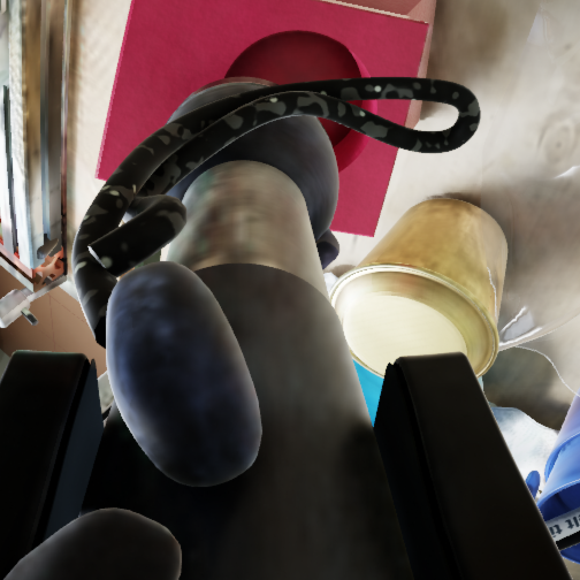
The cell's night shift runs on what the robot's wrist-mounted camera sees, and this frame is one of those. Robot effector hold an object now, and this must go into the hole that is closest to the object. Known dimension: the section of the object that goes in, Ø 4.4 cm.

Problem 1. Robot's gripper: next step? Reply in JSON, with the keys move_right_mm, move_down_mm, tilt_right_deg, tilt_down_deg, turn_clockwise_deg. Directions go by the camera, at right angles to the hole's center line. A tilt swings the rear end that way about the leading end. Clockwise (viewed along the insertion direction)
{"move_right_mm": 15.7, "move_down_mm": -6.7, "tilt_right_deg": -1, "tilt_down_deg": 0, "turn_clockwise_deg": 0}
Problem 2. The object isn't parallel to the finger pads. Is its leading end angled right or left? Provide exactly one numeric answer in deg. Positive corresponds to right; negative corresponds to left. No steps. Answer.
+1.4
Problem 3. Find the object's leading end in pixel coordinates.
[244, 154]
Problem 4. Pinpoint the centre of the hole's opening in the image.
[298, 108]
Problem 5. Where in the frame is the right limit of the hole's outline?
[377, 106]
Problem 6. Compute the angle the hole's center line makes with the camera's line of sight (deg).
13.2 degrees
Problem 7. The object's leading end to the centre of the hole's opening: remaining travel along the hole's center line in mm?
Unclear when looking along the axis: about 11 to 32 mm. A side view would settle it.
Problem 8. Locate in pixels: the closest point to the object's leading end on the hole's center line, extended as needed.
[304, 129]
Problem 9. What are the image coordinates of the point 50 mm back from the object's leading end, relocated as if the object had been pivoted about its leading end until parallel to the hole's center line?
[241, 227]
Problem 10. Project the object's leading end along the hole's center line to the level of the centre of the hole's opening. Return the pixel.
[245, 130]
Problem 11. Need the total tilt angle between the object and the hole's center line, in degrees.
0.8 degrees
